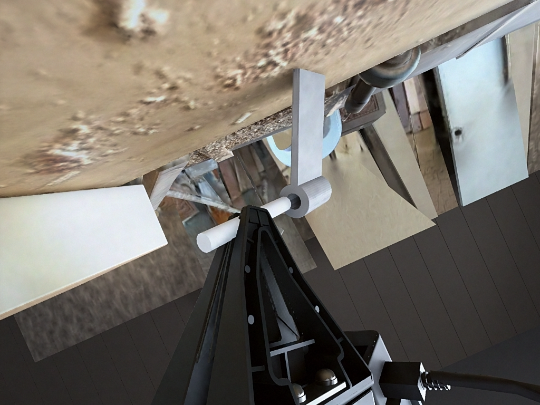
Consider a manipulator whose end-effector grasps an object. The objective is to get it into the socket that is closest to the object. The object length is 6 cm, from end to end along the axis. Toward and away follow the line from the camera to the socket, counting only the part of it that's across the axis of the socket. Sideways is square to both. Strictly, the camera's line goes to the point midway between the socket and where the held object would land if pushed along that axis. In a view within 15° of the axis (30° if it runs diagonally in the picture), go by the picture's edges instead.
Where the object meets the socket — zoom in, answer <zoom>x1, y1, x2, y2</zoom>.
<zoom>240, 160, 340, 260</zoom>
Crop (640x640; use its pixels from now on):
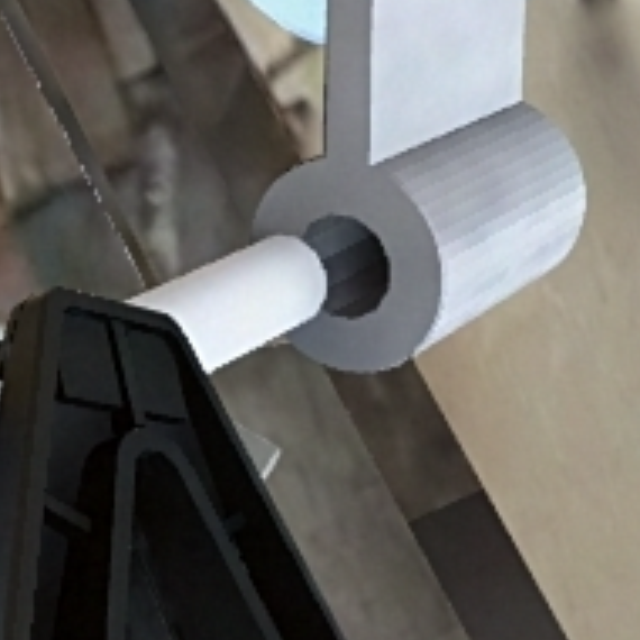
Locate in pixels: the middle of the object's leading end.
(286,279)
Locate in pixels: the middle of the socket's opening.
(342,266)
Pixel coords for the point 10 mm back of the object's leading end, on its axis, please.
(224,309)
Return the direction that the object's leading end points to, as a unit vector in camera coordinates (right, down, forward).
[0.55, -0.24, 0.80]
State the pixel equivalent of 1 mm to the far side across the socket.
9.7
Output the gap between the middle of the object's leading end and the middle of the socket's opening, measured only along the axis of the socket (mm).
2.7
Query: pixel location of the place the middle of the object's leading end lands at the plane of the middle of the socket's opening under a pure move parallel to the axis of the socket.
(302,270)
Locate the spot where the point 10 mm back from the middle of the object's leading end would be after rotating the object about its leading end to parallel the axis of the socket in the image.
(222,310)
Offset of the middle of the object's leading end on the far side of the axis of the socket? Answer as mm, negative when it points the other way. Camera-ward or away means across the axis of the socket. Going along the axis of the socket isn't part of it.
3.9
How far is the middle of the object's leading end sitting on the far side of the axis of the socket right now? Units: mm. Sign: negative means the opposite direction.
3.9
